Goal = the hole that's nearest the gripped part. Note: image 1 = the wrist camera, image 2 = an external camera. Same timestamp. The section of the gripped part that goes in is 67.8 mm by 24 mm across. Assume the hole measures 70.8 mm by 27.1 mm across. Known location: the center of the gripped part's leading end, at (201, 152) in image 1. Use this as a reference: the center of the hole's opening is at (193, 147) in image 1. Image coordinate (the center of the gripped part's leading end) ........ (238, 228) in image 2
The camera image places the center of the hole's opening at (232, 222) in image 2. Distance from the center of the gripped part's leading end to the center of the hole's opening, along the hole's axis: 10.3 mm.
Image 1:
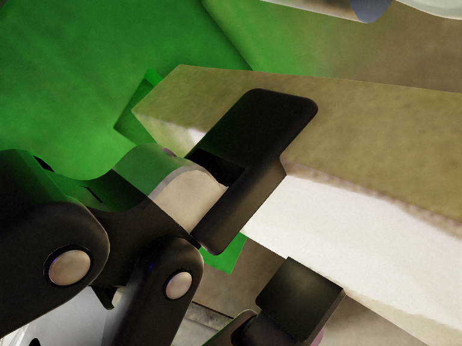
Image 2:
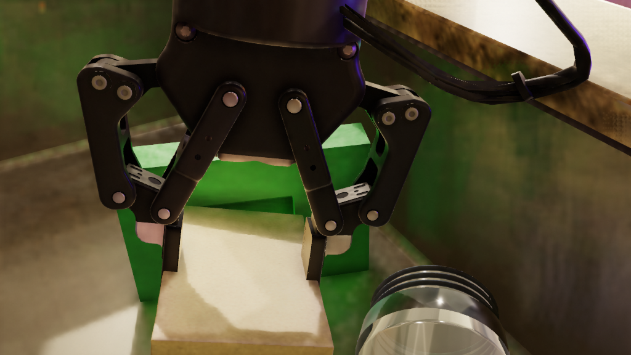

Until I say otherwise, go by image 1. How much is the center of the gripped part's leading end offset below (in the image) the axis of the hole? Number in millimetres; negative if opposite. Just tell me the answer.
+1

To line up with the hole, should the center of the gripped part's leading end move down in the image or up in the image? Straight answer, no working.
Up

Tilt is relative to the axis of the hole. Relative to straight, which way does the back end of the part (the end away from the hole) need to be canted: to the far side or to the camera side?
Far side

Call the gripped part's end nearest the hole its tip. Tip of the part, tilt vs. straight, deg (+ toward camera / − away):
-2.0°

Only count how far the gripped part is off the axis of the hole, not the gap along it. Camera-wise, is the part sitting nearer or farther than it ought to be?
nearer

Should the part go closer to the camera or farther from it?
Farther

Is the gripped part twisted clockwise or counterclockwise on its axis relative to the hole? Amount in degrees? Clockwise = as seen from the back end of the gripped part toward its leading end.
11.7° clockwise

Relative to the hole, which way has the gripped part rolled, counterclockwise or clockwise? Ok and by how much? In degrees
11.7° clockwise

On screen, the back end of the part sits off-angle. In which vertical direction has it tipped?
Down

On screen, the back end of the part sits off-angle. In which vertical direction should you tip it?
Up

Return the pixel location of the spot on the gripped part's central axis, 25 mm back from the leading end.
(245, 170)

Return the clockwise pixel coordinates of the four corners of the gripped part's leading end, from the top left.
(128, 109), (177, 62), (252, 182), (220, 220)

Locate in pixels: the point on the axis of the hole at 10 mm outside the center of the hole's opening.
(209, 150)

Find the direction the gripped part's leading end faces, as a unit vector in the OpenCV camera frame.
[-0.66, -0.29, 0.69]

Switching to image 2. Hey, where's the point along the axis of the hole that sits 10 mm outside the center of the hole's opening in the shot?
(233, 233)

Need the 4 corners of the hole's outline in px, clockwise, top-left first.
(164, 210), (294, 195), (296, 234), (172, 249)

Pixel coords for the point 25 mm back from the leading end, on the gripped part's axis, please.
(239, 252)

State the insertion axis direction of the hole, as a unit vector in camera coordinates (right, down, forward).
[-0.15, -0.53, 0.83]

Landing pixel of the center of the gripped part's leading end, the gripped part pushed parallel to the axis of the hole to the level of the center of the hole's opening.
(237, 217)

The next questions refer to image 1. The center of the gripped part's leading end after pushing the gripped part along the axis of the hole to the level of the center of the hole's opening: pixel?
(185, 149)

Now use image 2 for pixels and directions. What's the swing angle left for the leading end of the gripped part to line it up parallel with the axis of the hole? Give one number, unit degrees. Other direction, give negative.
+2.0

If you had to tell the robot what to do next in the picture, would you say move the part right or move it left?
I'd say move it left.

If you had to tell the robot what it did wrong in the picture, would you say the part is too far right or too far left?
I'd say it's too far right.
